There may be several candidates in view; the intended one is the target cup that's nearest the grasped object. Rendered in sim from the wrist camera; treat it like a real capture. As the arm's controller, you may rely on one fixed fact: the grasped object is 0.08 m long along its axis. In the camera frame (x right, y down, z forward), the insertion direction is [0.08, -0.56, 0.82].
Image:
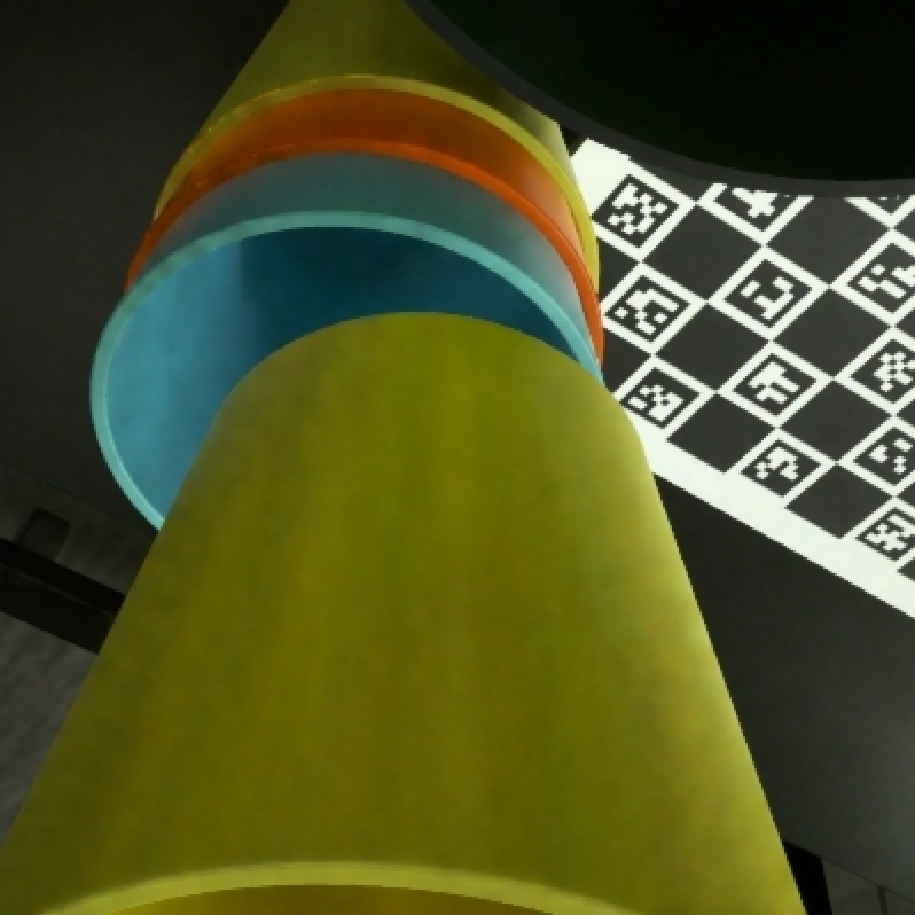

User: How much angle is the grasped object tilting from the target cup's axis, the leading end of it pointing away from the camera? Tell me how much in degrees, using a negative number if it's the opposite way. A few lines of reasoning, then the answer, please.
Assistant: Leading end at (424,486)
50 mm back along its center line: (402,825)
If it were straight, that would be at (399,837)
The difference has a component of 11.4 px closer to the camera
At about 5.82 px/mm, that's 11.4 / 5.82 = 2.0 mm
Its rear end leans asin(2.0 / 50) = 2° that way, so its leading end points farther from the camera
Final answer: 2
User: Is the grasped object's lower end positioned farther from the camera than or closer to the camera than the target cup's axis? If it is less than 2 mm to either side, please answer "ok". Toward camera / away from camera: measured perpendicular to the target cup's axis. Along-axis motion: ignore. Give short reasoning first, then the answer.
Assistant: Leading end at (424,486), target cup at (347,430)
Gap along the axis ≈ 22.5 mm
Pushed straight in, it lands at (432,376)
Its miss has a component of 63.4 px closer to the camera
Scale that way ≈ 5.17 px/mm
Offset = 63.4 / 5.17 = 12.3 mm
Final answer: Closer
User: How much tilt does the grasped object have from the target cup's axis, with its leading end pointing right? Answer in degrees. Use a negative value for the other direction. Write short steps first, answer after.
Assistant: Leading end at (424,486)
50 mm back along its center line: (402,825)
If it were straight, that would be at (399,837)
The difference has a component of 1.3 px right
At about 10.0 px/mm, that's 1.3 / 10.0 = 0.1 mm
Its rear end leans asin(0.1 / 50) = 0° that way
Final answer: 0
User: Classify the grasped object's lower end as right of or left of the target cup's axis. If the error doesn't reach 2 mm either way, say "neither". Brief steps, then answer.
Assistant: Leading end at (424,486), target cup at (347,430)
Gap along the axis ≈ 22.5 mm
Pushed straight in, it lands at (432,376)
Its miss has a component of 78.6 px right
Scale that way ≈ 6.8 px/mm
Offset = 78.6 / 6.8 = 11.6 mm
Final answer: Right
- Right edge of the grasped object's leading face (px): (643,510)
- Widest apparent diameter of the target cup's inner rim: 489 px
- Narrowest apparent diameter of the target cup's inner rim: 365 px
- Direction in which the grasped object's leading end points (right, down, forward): [0.07, -0.53, 0.84]
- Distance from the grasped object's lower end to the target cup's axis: 16.9 mm
